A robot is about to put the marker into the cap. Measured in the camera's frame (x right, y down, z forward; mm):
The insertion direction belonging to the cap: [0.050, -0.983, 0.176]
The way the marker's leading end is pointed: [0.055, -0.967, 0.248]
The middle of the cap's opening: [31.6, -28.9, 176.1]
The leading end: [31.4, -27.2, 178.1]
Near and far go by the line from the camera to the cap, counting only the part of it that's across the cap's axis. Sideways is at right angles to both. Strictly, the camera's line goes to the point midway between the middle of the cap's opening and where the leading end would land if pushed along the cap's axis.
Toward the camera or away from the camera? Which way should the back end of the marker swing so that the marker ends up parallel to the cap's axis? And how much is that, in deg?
away, 4°
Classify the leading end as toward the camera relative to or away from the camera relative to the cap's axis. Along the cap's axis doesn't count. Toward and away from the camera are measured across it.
away
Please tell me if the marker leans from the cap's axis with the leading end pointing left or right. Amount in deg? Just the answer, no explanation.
0°
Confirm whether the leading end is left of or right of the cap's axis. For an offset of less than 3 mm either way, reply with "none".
none
